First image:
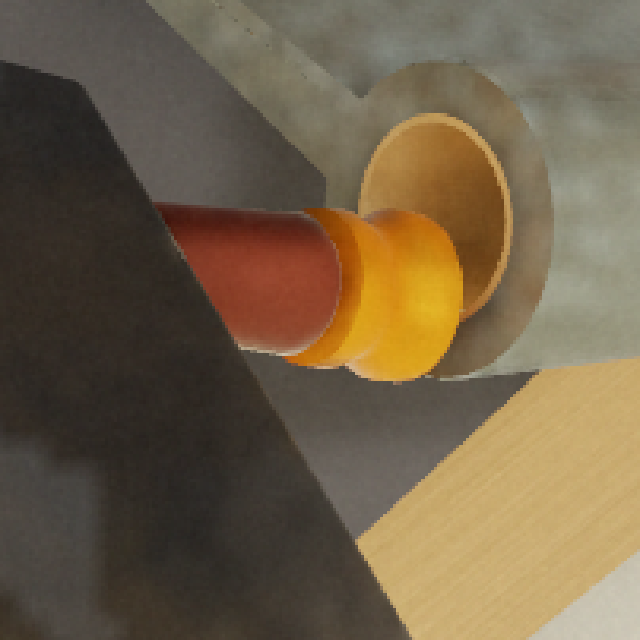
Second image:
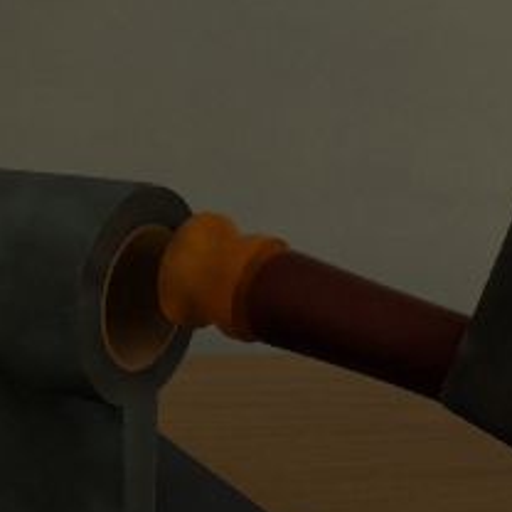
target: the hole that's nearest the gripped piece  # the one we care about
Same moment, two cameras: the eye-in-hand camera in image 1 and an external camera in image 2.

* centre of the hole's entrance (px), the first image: (432, 219)
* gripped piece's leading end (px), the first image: (407, 297)
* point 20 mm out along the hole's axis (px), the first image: (204, 231)
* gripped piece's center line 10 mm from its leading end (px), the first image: (295, 284)
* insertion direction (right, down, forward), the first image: [0.78, -0.04, 0.63]
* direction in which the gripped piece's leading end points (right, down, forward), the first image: [0.79, 0.11, 0.60]
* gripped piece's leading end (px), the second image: (191, 266)
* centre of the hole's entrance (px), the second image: (146, 297)
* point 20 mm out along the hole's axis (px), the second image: (334, 335)
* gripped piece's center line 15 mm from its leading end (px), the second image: (319, 310)
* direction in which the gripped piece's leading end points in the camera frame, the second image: [-0.83, -0.37, 0.42]
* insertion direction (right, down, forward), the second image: [-0.90, -0.24, 0.37]
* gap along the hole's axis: 2.3 mm
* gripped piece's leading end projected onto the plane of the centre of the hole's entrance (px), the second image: (172, 263)
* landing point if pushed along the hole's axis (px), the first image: (431, 295)
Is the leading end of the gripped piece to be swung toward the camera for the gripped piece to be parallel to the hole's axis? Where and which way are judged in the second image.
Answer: yes
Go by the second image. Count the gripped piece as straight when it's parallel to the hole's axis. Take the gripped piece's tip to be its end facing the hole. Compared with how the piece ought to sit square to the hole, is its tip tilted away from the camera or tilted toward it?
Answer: Away from the camera
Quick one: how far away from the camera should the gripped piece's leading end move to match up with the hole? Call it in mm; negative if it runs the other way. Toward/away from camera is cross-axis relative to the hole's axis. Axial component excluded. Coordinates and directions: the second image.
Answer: -3.6
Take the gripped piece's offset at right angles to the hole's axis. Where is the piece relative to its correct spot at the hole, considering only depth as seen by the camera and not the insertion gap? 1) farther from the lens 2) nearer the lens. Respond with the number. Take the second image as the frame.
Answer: 1
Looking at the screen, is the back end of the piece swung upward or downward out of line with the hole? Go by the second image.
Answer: downward
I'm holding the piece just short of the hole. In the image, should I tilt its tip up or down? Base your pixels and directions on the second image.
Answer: Down
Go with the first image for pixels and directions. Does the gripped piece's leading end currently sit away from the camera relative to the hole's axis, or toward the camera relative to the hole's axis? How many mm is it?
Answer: 0.6 mm away
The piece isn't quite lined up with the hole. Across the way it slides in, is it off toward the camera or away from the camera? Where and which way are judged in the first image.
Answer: away
